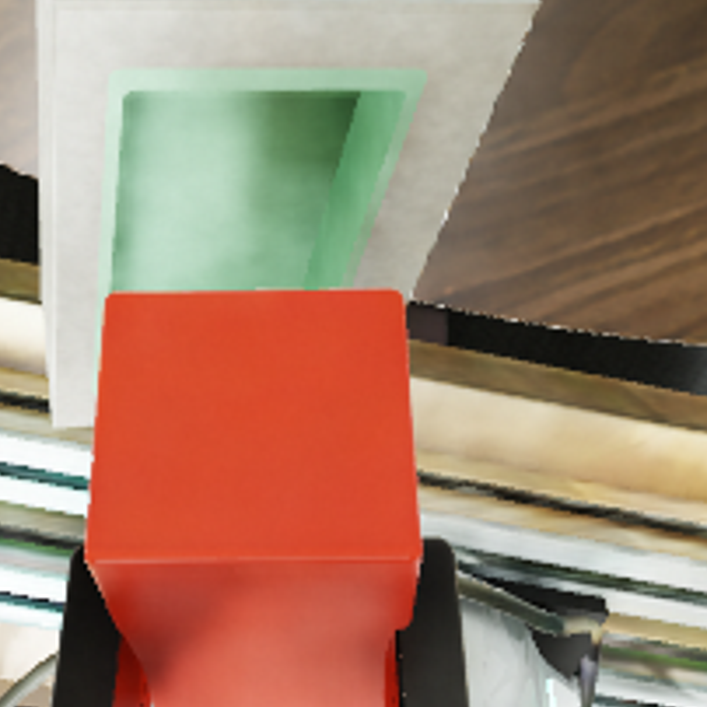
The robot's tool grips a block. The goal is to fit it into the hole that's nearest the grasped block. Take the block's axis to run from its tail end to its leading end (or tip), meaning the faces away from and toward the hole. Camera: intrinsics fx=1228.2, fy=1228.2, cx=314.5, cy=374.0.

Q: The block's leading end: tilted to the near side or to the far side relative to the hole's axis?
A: Far side
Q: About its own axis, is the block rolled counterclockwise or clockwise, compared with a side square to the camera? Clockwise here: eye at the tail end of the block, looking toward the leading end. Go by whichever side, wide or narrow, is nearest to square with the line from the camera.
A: Counterclockwise
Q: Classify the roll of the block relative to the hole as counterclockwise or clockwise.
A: Counterclockwise
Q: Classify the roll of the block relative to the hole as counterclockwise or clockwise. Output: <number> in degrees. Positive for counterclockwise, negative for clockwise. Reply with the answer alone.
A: 11
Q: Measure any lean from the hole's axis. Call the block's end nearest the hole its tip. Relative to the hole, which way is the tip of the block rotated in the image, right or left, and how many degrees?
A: Right, 10 degrees
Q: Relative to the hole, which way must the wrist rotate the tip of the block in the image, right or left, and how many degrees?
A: Left, 10 degrees
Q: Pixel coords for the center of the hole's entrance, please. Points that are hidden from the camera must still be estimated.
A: (234, 257)
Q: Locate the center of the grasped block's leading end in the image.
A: (267, 428)
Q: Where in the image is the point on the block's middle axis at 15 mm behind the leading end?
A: (266, 547)
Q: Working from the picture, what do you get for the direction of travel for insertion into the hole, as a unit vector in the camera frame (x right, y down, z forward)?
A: [-0.18, -0.86, 0.47]
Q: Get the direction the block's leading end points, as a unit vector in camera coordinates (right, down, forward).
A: [-0.01, -0.86, 0.51]
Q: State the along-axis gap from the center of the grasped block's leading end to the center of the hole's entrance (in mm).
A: 24.8 mm
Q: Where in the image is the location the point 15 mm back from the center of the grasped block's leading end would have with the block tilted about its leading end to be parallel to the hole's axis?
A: (289, 546)
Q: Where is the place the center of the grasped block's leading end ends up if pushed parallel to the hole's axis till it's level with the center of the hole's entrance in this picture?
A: (236, 256)
